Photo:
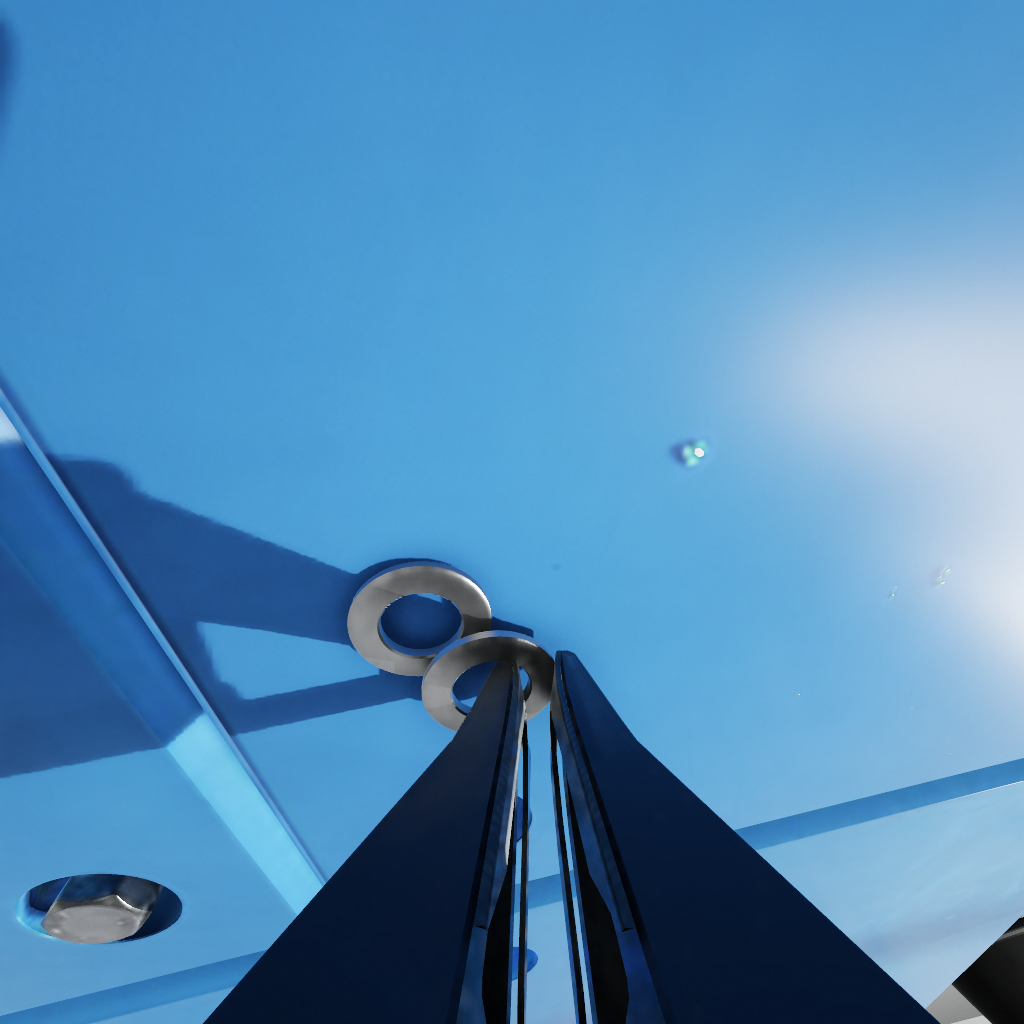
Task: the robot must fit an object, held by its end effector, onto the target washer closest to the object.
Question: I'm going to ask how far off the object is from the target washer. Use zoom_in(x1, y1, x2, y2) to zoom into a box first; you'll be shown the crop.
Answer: zoom_in(190, 460, 670, 940)
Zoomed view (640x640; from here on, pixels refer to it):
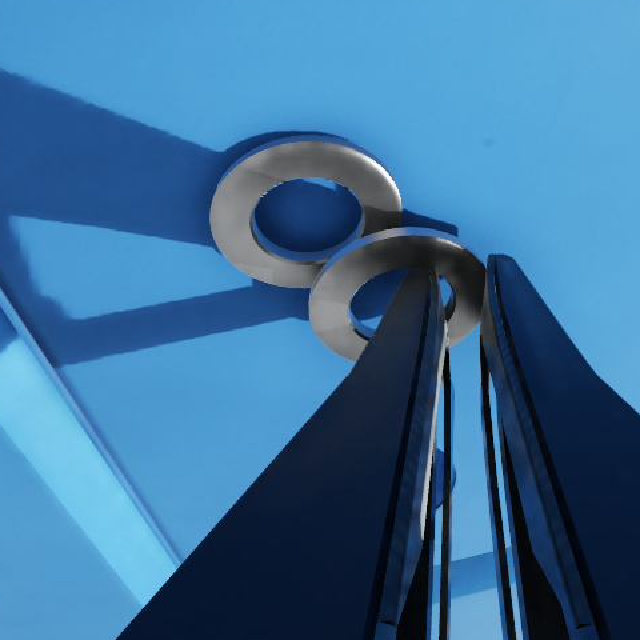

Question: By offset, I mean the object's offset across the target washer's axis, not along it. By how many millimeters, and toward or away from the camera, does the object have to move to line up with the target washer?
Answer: 14 mm toward the camera.

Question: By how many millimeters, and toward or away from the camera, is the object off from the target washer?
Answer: 14 mm away from the camera.
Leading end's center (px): (400, 294)
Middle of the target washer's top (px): (308, 223)
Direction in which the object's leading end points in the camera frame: [-0.16, -0.45, 0.88]
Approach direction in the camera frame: [-0.16, -0.45, 0.88]
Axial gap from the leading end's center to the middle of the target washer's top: 4 mm
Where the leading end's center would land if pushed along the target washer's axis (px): (398, 277)
